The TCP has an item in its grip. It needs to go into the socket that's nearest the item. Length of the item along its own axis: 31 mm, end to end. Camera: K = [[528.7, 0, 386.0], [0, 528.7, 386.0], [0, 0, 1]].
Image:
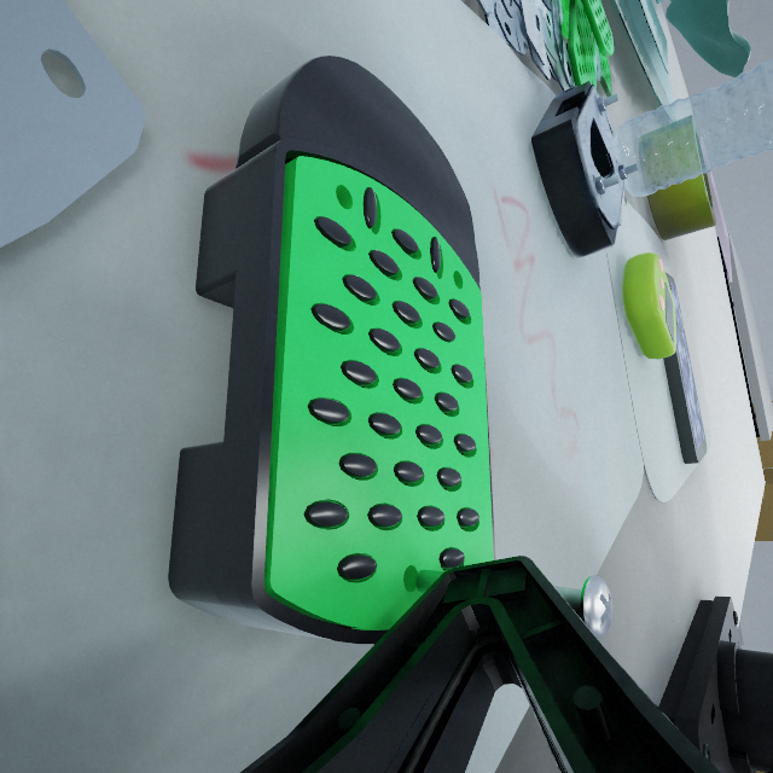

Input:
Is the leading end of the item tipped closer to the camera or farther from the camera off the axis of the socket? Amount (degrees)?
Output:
Farther, 5°

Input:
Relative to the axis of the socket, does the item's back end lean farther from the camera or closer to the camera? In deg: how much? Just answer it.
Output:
Closer, 5°

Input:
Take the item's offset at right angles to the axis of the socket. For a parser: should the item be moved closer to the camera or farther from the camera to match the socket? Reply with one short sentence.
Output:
It should be moved closer to the camera.

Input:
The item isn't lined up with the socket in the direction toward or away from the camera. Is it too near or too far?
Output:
Too far

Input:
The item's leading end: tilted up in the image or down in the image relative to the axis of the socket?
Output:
Up

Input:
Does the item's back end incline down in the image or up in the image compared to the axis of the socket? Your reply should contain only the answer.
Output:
Down

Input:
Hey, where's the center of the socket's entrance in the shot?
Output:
[411, 578]

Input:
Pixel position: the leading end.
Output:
[423, 581]

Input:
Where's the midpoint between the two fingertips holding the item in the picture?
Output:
[500, 591]

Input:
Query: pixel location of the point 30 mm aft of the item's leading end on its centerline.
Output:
[599, 607]

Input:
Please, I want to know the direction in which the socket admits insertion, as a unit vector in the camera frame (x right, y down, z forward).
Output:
[-0.79, 0.16, 0.59]

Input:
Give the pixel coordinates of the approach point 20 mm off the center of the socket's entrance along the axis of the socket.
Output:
[523, 586]

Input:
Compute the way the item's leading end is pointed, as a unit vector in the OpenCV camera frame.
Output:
[-0.73, 0.13, 0.67]

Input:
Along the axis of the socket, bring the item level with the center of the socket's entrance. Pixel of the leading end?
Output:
[418, 580]

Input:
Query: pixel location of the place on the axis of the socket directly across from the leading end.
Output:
[416, 579]

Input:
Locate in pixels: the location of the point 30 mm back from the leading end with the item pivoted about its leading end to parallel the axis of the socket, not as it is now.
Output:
[605, 593]
